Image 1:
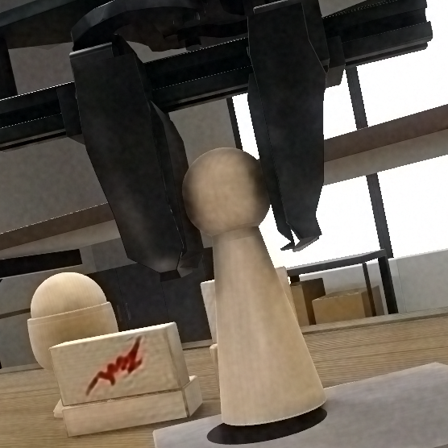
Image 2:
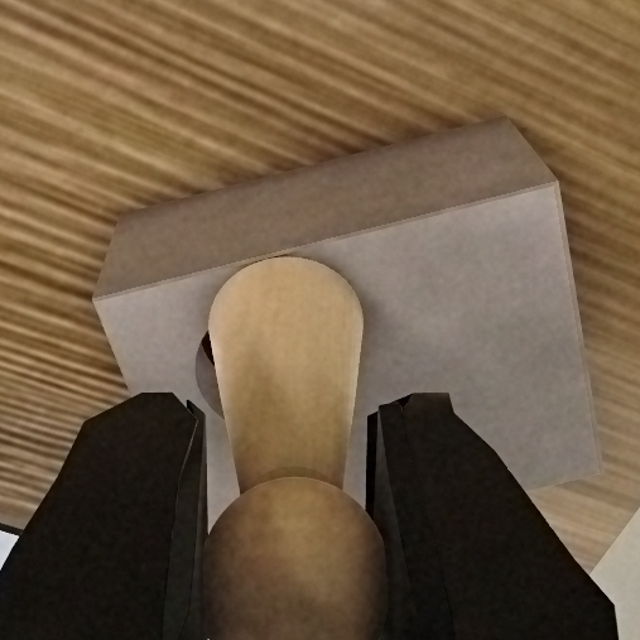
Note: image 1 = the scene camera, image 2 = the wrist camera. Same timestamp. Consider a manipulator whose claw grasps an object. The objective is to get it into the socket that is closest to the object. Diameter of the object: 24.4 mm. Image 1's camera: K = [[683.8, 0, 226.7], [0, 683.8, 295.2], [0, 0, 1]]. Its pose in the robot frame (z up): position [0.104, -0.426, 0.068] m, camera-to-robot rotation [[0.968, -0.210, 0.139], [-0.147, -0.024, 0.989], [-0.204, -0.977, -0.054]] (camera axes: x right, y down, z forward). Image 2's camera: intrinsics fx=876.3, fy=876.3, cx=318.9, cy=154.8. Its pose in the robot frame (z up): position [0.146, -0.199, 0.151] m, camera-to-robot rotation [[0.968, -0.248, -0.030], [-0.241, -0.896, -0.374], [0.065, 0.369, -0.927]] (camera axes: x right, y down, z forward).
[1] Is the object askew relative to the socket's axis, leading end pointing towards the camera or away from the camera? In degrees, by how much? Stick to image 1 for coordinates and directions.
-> 1 degree towards
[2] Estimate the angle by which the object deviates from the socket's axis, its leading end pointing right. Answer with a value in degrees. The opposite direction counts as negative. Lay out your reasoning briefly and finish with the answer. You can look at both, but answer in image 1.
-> Leading end at [274, 409]
50 mm back along its center line: [226, 194]
If it were straight, that would be at [229, 193]
The difference has a component of 2.7 px left
At about 4.45 px/mm, that's 2.7 / 4.45 = 0.6 mm
Its back end leans asin(0.6 / 50) = 1° that way, so its leading end points right
Answer: 1
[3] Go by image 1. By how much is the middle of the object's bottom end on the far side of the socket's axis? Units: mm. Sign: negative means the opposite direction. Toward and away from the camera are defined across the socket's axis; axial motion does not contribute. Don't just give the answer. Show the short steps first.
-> Image 1: leading end at [274, 409], socket at [266, 423]
Image 2: leading end at [286, 324], socket at [276, 367]
Let g be the gap along the axis, d the offset away from image 1's camera, and s the offset to the right in image 1
s ≈ 2.3 mm
In image 1 it looks 2.8 mm out along the axis: 0.97 g + 0.24 d = 2.8
In image 2 it looks -6.6 mm out along the axis: 0.58 g - 0.81 d - 0.06 s = -6.6
Solving: g = 0.8 mm, d = 8.5 mm
Answer: 8.5
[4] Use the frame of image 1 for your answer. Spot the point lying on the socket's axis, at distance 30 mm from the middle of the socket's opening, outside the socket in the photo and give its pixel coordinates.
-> [238, 287]
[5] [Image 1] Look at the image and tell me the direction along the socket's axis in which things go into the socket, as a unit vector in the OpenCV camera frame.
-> [0.20, 0.98, 0.05]
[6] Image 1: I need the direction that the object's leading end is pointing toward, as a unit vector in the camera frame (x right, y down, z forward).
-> [0.22, 0.98, 0.04]
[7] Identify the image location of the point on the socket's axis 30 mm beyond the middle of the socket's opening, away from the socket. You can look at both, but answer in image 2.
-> [281, 503]
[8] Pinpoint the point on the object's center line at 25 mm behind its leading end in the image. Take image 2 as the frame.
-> [289, 426]
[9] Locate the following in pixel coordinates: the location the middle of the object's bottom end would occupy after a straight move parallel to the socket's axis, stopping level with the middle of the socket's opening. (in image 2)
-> [286, 321]
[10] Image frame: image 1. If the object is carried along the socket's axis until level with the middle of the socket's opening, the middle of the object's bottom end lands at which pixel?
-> [274, 412]
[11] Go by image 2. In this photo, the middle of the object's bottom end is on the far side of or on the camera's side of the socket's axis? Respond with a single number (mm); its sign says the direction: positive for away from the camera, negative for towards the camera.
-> -8.6
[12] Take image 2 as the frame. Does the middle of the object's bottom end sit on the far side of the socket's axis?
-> no
